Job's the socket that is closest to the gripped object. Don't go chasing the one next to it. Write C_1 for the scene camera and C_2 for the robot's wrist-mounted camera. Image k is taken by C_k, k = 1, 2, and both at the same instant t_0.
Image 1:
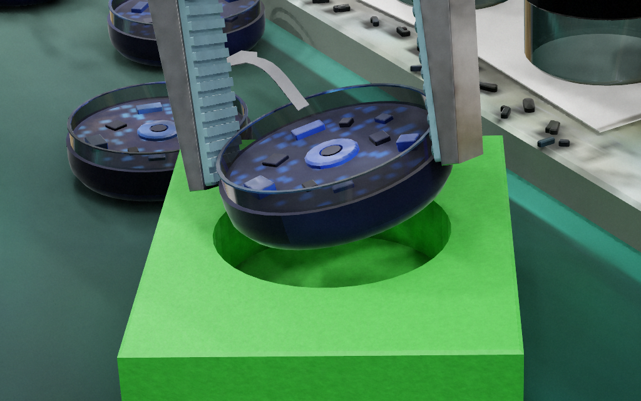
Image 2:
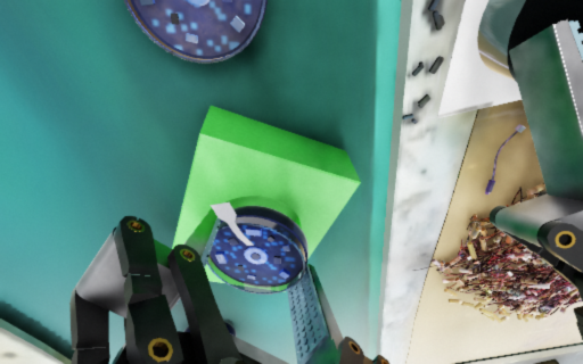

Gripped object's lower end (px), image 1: x=345, y=199
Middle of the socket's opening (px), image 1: x=331, y=229
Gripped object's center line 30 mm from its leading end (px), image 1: x=317, y=104
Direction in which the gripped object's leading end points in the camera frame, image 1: [0.26, 0.87, 0.43]
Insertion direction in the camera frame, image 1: [0.04, 0.90, 0.44]
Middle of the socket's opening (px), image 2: x=254, y=232
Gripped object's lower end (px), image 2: x=260, y=239
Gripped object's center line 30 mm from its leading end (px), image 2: x=250, y=275
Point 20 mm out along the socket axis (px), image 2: x=253, y=255
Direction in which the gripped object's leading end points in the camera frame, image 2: [0.12, -0.54, 0.83]
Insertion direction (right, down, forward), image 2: [-0.09, -0.61, 0.79]
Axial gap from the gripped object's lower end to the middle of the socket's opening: 7.9 mm
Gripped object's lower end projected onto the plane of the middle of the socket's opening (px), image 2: x=260, y=230
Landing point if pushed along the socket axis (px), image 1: x=346, y=223

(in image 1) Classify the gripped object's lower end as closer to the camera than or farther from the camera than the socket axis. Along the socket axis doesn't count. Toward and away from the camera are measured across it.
Farther

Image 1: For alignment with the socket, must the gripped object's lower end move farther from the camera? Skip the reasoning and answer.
No

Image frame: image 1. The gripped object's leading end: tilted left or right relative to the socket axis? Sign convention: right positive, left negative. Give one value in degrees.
13

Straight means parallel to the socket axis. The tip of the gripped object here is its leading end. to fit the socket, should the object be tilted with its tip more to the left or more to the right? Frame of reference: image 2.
left

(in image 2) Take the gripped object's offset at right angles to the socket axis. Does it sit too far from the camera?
No.

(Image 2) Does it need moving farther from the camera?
Yes.

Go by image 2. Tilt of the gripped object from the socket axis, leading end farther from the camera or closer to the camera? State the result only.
Farther

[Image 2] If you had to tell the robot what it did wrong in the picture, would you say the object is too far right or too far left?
I'd say it's too far right.

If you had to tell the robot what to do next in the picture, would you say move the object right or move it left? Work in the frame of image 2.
I'd say move it left.
